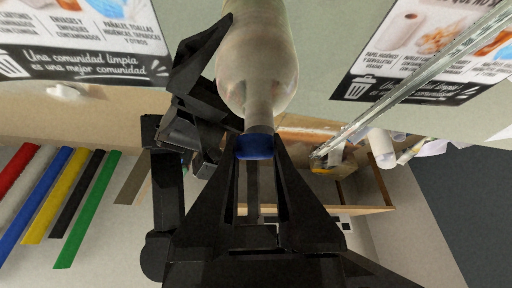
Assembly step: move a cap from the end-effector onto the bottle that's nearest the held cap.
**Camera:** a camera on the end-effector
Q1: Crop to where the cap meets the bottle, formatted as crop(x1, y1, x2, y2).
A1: crop(200, 100, 300, 200)
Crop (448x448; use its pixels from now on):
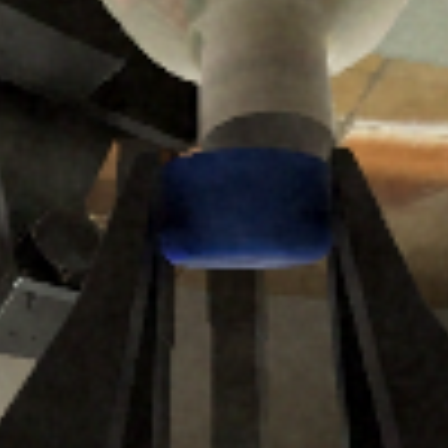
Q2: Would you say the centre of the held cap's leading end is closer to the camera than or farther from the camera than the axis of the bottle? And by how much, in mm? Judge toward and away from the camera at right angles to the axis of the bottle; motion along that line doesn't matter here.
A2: Closer, 4.0 mm
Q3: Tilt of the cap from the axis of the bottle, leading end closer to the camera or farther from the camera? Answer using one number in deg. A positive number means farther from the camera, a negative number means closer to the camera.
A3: -16
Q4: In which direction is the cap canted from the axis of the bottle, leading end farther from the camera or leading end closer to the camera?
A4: Closer
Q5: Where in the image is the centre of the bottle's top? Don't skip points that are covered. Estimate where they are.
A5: (268, 150)
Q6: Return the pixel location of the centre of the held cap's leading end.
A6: (244, 170)
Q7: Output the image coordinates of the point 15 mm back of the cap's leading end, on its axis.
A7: (246, 259)
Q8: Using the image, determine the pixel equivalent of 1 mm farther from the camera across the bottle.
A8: 3.0
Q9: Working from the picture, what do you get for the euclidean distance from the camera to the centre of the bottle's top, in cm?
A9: 13.7 cm
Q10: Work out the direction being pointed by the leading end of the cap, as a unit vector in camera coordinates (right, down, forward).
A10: [-0.03, -0.98, 0.21]
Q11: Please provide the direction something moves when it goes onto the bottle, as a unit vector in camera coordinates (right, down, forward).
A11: [-0.03, -0.88, 0.48]
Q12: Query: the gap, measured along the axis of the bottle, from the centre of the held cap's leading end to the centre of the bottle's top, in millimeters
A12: 6.2 mm
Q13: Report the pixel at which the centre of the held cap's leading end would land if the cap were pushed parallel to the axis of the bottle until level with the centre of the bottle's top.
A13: (243, 139)
